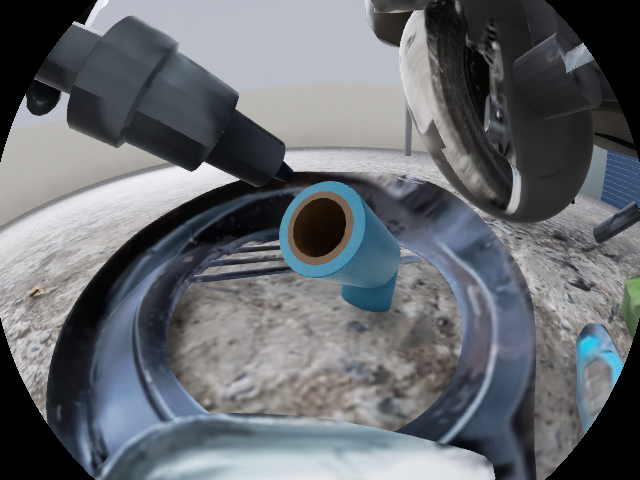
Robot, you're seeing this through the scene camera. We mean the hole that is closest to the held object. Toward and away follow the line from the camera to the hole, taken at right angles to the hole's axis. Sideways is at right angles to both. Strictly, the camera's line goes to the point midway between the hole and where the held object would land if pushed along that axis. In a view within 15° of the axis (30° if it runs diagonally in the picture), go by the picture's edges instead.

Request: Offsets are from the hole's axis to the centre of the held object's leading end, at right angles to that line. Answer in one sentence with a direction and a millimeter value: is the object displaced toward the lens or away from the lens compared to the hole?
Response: It is displaced 4 mm toward the lens.
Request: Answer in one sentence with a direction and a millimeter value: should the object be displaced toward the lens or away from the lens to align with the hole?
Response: It should be displaced 4 mm away from the lens.
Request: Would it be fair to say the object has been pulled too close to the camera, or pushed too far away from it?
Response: pulled
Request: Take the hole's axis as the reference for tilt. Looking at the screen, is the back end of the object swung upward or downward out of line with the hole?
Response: downward
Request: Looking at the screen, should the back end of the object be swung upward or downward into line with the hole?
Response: upward
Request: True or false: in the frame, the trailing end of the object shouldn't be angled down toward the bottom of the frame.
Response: True
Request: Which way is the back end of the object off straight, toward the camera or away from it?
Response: Away from the camera, by 3°.
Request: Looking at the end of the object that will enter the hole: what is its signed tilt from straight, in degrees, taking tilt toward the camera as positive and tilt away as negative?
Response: 3°
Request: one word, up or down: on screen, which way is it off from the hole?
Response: up
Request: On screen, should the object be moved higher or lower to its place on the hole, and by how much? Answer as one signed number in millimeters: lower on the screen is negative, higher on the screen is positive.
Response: -8 mm
